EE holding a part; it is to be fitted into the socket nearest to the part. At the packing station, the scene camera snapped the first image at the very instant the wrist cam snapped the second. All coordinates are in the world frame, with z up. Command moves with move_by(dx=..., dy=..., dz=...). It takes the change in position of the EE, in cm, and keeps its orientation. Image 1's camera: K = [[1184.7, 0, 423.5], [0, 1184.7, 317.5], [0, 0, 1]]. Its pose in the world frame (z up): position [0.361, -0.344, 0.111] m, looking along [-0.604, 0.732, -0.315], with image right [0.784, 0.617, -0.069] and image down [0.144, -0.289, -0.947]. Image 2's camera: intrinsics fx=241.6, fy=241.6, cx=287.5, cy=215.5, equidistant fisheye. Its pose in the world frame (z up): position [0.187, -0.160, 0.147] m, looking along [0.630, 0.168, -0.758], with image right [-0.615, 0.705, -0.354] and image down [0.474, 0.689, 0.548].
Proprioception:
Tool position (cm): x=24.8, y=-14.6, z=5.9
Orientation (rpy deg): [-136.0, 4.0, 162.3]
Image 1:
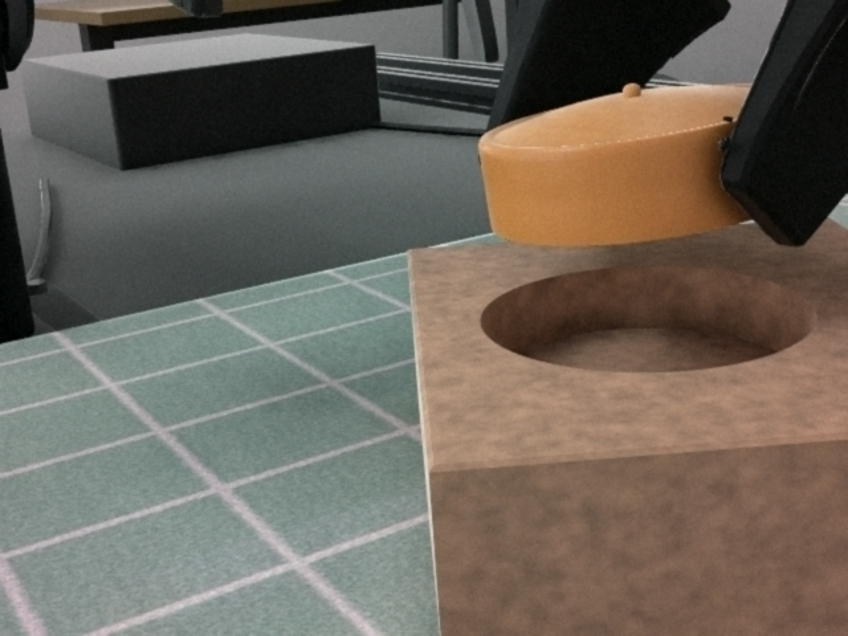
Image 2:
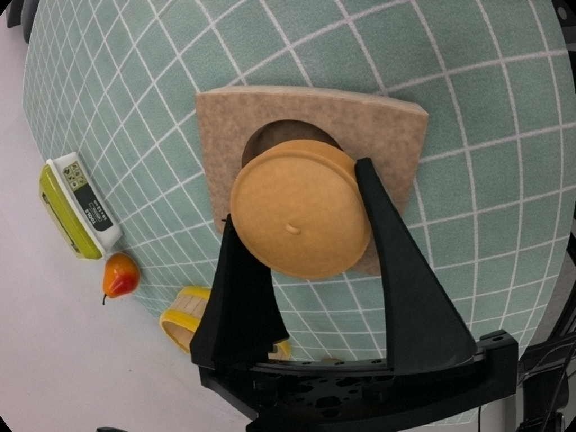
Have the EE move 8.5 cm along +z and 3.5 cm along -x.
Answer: move_by(dx=-3.5, dy=0.0, dz=8.5)
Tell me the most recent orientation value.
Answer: [-136.0, 4.0, 162.3]
